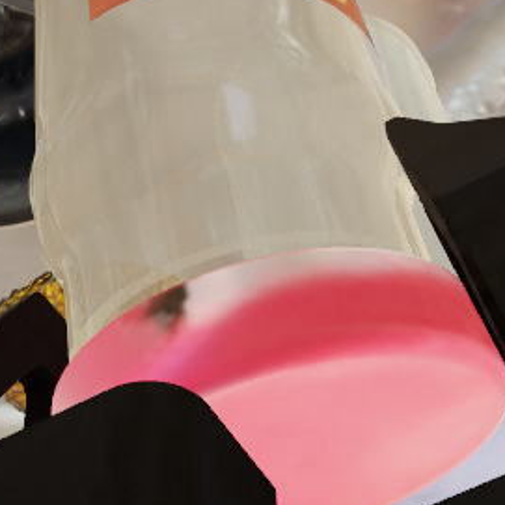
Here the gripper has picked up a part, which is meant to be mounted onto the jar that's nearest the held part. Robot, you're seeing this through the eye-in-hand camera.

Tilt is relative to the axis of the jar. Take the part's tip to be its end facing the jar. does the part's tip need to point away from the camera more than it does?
no
